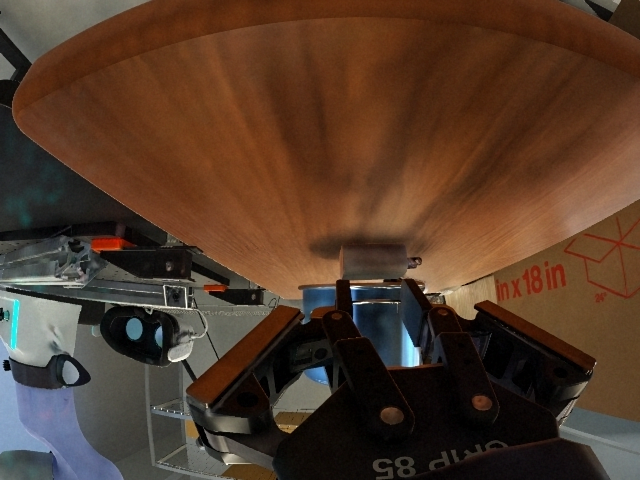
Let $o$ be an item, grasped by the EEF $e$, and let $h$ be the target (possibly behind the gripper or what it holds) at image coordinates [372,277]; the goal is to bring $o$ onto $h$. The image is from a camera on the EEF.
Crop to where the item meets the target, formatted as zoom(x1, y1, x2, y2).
zoom(280, 210, 470, 400)
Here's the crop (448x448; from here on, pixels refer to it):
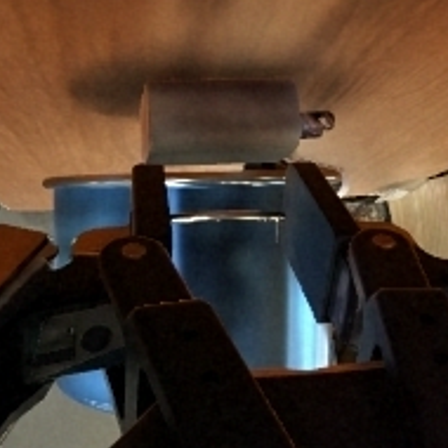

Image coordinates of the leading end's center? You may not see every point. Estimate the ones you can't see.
[192, 177]

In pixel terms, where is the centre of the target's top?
[217, 159]

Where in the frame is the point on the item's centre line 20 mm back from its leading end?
[192, 239]

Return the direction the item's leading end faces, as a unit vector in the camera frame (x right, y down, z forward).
[0.00, -0.98, 0.19]

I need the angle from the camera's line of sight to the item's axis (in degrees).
88

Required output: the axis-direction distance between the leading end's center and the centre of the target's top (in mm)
5

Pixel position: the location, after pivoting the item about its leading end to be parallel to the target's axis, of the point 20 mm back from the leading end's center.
[194, 239]

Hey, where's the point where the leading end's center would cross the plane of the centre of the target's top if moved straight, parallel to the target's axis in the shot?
[191, 161]

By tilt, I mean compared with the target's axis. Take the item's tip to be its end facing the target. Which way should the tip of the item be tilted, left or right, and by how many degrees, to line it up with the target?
Left, 2 degrees

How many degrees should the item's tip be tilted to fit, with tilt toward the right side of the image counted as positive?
-2°

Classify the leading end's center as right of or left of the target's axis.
Left

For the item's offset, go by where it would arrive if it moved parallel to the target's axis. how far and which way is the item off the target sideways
9 mm left

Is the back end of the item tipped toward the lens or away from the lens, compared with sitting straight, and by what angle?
Away from the lens, 6°

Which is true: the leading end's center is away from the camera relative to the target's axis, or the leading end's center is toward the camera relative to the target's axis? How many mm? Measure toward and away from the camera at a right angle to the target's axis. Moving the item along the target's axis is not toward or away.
Unclear from this view: probably between 1 mm toward and 19 mm away. A closer look or another angle would help.
